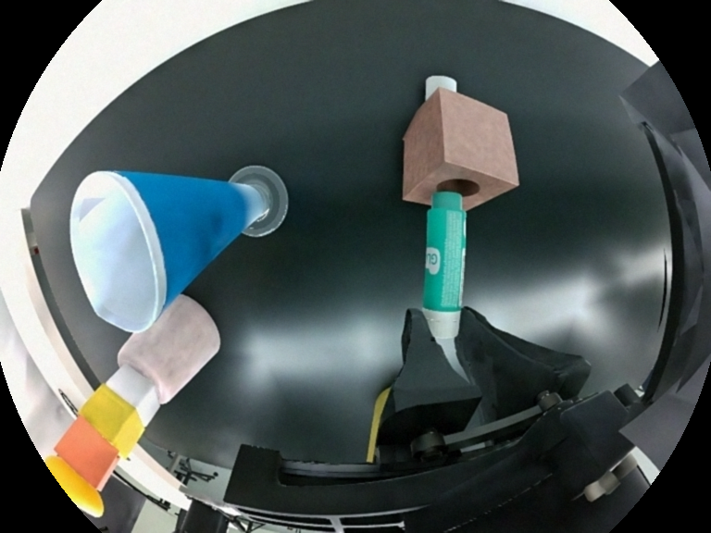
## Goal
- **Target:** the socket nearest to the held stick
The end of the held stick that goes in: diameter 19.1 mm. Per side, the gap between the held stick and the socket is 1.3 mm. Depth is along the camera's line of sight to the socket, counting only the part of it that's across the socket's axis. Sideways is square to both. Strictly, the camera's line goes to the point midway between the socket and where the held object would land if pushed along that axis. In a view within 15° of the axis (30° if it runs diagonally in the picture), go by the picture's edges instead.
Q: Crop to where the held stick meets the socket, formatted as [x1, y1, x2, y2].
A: [360, 120, 580, 340]
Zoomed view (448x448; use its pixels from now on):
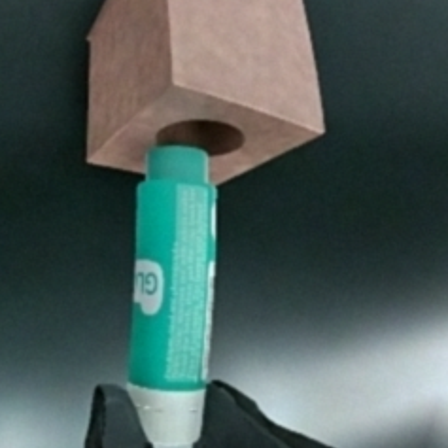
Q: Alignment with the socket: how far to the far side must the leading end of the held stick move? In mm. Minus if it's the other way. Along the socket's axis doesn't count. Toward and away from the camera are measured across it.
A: -5
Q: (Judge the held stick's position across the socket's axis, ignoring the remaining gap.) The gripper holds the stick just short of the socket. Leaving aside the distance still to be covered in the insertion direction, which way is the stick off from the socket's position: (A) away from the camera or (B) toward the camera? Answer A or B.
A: A
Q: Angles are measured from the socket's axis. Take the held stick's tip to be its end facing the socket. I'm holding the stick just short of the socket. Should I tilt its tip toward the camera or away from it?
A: Away from the camera.
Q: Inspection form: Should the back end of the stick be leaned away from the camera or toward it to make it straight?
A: The back end should be leaned 8° toward the camera.
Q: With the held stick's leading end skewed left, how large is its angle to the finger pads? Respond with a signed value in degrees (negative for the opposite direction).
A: -2
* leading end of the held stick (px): (176, 154)
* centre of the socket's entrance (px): (200, 139)
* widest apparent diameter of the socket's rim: 90 px
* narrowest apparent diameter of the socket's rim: 37 px
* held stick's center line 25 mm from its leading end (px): (175, 256)
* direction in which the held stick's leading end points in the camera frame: [0.05, -1.00, -0.04]
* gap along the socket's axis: 2 mm
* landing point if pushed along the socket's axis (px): (176, 147)
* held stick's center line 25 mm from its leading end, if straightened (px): (175, 254)
